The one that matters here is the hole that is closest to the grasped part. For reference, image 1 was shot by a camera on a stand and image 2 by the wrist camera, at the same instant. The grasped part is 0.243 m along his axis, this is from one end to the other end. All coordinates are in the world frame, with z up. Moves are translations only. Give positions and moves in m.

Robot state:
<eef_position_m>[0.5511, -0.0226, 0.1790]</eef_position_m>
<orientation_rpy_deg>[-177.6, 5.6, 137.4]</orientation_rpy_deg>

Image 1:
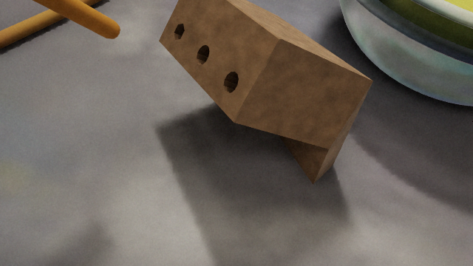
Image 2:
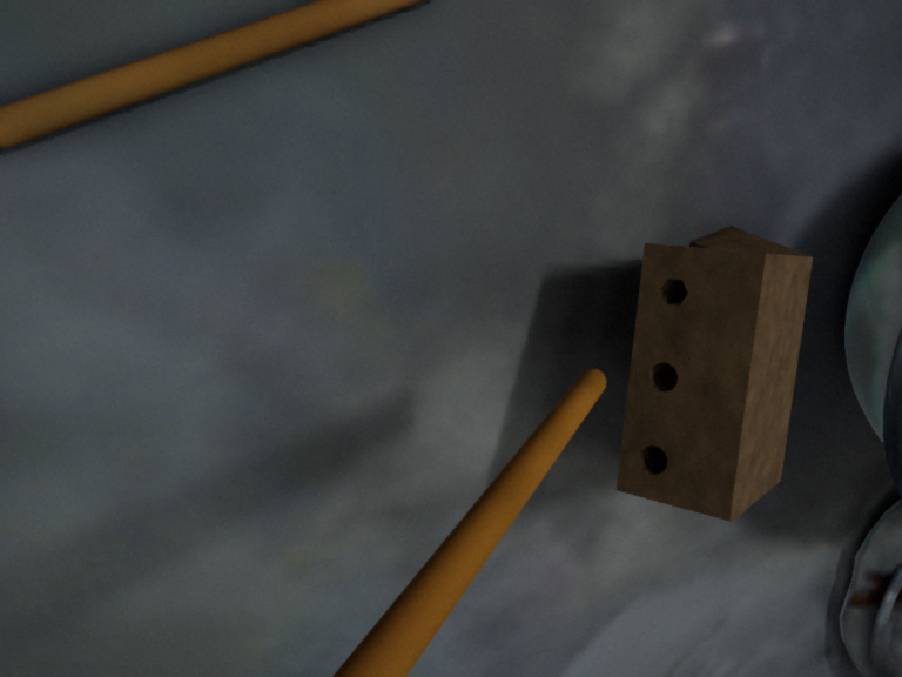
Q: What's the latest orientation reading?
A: [-177.6, 5.6, 137.4]
